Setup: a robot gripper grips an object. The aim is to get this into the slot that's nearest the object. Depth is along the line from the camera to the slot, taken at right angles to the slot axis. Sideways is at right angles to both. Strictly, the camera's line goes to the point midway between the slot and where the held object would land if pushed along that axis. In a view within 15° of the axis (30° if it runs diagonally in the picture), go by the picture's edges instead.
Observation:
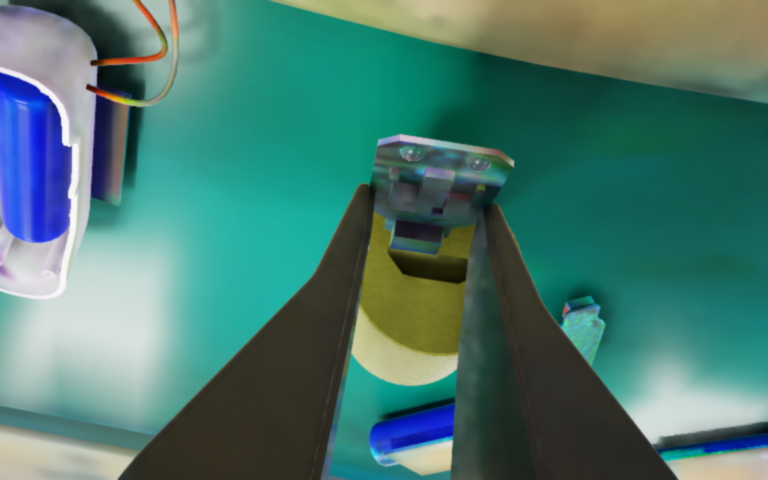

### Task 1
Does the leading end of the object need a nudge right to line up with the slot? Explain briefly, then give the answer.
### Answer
Leading end at (414, 241), slot at (437, 267)
Gap along the axis ≈ 19.1 mm
Pushed straight in, it lands at (402, 267)
Its miss has a component of 31.4 px left
Scale that way ≈ 4.74 px/mm
Offset = 31.4 / 4.74 = 6.6 mm
Final answer: yes

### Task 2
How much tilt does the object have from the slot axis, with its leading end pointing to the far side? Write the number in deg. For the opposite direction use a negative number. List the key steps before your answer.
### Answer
If it were straight, the object would be seen about 19° from end-on
It's seen about 19° from end-on
Its back end leans 19 - 19 = 0°
Final answer: 0

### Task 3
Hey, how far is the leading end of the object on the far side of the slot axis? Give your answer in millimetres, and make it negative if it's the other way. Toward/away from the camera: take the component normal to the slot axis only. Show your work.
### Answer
Leading end at (414, 241), slot at (437, 267)
Gap along the axis ≈ 19.1 mm
Pushed straight in, it lands at (402, 267)
Its miss has a component of 16.2 px to the near side
Scale that way ≈ 4.52 px/mm
Offset = 16.2 / 4.52 = 3.6 mm
Final answer: -3.6

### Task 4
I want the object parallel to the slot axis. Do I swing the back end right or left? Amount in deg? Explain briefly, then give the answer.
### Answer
Leading end at (414, 241)
30 mm back along its center line: (437, 182)
If it were straight, that would be at (438, 185)
The difference has a component of 2.5 px left
At about 6.41 px/mm, that's 2.5 / 6.41 = 0.4 mm
Its back end leans asin(0.4 / 30) = 1° that way, so its leading end points right
Final answer: right, 1°

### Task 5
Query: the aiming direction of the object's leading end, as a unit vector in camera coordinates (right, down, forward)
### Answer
[-0.09, 0.31, 0.95]

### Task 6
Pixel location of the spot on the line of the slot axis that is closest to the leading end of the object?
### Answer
(453, 241)
